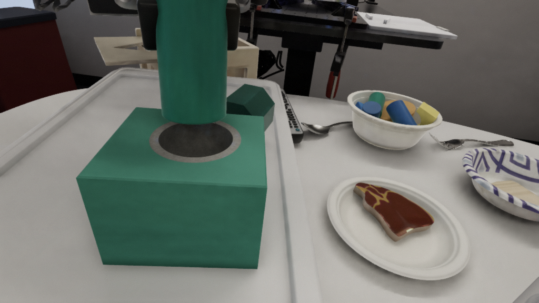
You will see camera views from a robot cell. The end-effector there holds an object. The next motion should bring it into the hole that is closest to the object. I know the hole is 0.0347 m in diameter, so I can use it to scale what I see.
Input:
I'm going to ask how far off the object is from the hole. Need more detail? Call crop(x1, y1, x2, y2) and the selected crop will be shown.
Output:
crop(80, 0, 360, 280)
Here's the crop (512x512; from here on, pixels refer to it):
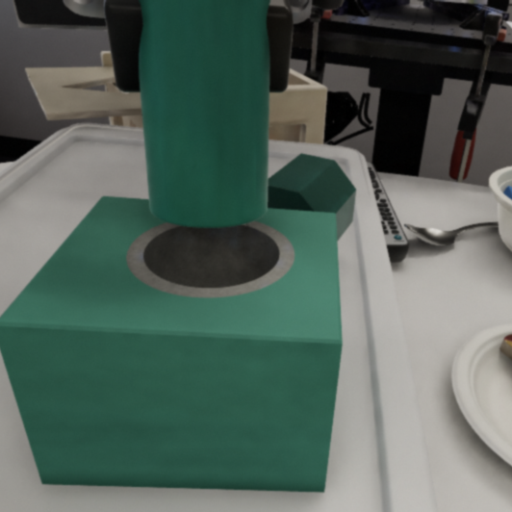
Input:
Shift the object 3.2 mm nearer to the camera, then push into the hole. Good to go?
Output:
Not yet. Tilt the object's top 7 degrees nearer to the camera, pivoting on its leading end. Then make that move, and push it straight in.
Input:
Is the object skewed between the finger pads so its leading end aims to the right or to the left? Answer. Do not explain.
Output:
Left
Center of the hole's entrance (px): [213, 251]
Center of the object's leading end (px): [210, 209]
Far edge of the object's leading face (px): [209, 192]
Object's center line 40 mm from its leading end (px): [204, 40]
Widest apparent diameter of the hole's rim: 136 px
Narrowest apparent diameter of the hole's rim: 66 px
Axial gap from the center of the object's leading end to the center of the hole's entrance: 10.8 mm
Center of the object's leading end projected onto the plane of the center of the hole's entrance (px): [211, 245]
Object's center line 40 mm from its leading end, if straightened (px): [203, 42]
